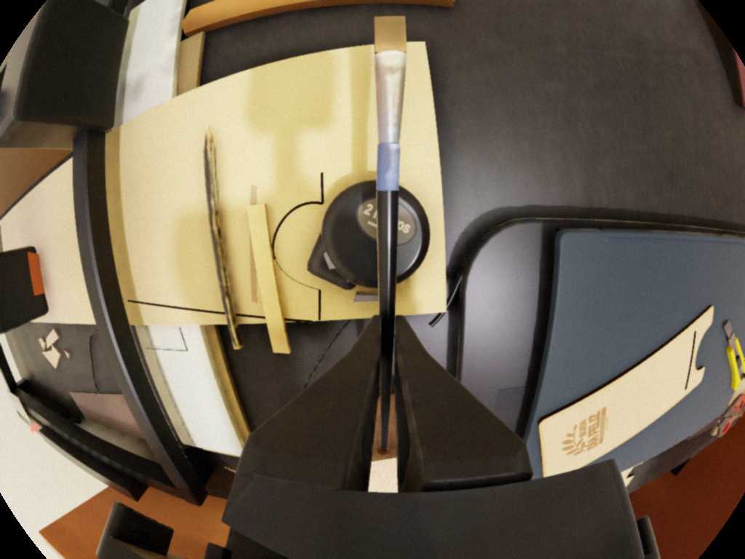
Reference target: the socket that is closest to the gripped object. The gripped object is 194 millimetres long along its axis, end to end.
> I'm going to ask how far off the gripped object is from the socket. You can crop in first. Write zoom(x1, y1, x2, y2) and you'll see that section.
zoom(340, 380, 440, 480)
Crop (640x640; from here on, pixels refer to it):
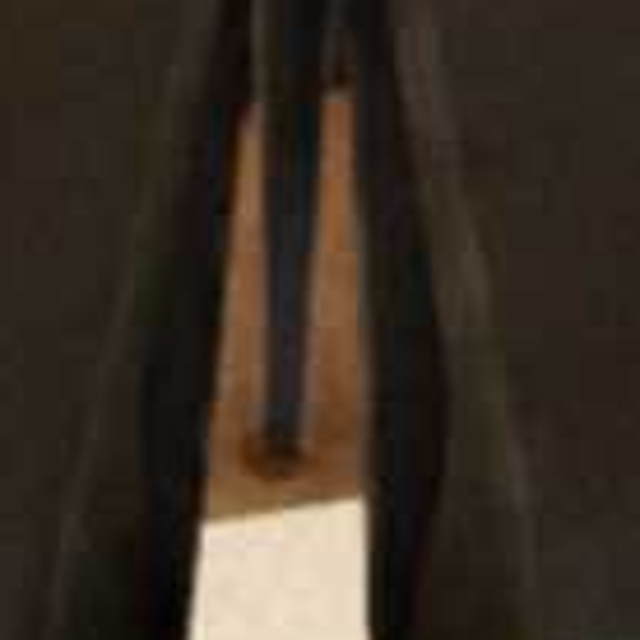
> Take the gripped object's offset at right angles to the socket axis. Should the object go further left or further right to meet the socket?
left
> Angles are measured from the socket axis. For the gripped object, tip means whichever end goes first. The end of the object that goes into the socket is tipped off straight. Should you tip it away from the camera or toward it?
toward
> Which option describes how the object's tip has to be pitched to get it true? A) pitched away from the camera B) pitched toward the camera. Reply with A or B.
B
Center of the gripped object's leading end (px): [283, 445]
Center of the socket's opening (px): [275, 453]
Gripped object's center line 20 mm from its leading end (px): [289, 286]
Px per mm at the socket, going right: 12.0
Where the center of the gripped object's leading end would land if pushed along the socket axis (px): [282, 454]
